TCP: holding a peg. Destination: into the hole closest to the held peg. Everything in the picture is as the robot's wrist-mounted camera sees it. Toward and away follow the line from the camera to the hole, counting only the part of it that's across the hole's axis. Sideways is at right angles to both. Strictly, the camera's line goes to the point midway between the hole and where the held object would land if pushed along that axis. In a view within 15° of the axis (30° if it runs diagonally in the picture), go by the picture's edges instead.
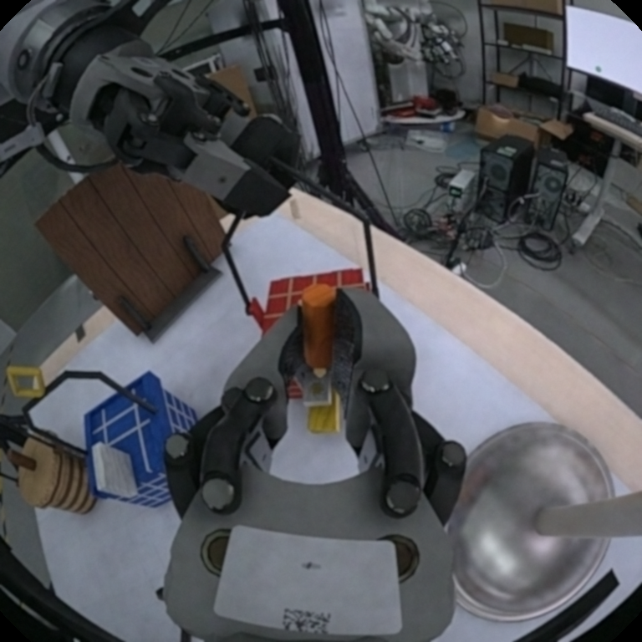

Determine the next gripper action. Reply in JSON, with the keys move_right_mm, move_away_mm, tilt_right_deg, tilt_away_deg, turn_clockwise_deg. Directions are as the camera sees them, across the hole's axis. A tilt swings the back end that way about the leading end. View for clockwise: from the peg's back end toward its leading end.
{"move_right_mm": -5.6, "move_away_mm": 5.5, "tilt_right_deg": -13, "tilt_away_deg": 1, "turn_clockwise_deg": 0}
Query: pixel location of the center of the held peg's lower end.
(319, 374)
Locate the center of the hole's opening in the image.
(315, 388)
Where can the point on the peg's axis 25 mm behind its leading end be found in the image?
(319, 346)
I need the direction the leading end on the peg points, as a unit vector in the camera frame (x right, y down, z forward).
[0.00, 0.66, 0.75]
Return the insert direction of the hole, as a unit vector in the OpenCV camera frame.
[0.21, 0.59, 0.78]
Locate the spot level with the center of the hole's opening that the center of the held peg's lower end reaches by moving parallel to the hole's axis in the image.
(328, 390)
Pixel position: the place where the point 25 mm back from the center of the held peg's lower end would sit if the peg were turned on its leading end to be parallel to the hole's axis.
(308, 351)
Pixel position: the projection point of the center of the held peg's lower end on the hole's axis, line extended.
(306, 371)
